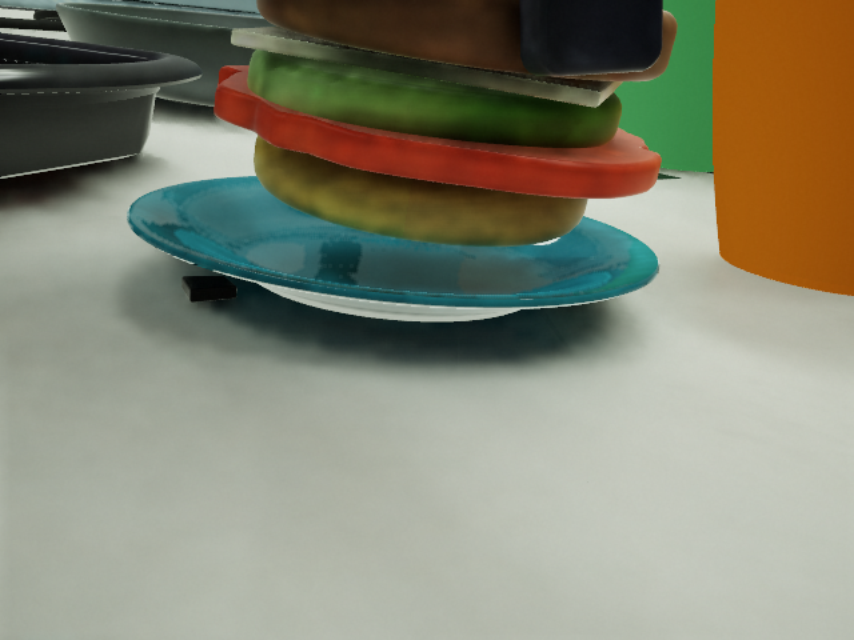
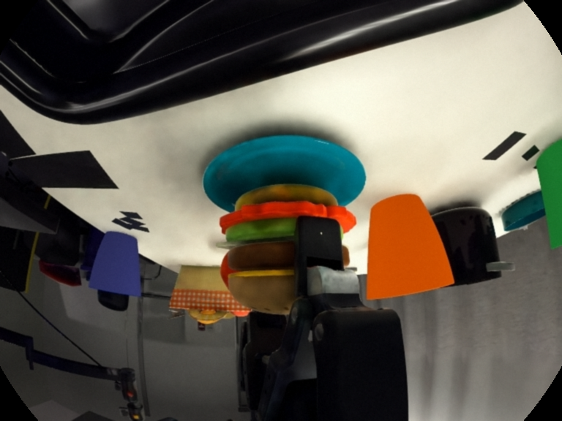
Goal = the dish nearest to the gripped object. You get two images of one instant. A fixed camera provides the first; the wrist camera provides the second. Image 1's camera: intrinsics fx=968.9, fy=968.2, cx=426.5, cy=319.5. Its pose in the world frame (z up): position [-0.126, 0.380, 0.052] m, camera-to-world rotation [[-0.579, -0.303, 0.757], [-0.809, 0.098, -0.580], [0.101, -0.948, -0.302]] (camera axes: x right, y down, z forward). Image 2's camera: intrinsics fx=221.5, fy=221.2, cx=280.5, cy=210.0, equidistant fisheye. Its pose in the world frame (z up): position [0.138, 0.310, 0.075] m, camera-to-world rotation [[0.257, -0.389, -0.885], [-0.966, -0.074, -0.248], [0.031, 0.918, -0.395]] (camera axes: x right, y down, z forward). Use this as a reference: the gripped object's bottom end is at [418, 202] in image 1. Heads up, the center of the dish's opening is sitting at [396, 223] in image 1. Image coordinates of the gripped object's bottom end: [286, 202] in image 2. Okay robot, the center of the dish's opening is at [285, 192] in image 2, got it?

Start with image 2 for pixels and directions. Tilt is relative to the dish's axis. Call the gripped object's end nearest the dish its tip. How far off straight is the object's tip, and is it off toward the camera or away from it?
4°, toward the camera
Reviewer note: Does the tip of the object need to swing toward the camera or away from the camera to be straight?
The tip needs to swing 4° away from the camera.
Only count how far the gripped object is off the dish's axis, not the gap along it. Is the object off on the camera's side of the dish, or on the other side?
the other side
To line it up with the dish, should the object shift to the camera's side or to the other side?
the camera's side
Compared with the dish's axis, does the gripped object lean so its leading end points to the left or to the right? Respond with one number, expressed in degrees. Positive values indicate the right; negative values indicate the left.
1
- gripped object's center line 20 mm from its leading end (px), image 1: [434, 96]
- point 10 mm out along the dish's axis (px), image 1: [401, 171]
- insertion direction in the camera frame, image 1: [-0.10, 0.95, 0.30]
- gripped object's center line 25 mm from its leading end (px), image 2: [287, 243]
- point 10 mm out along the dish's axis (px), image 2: [285, 207]
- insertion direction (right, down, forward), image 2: [-0.03, -0.92, 0.39]
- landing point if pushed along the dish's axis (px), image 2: [286, 195]
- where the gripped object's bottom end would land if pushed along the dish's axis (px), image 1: [415, 227]
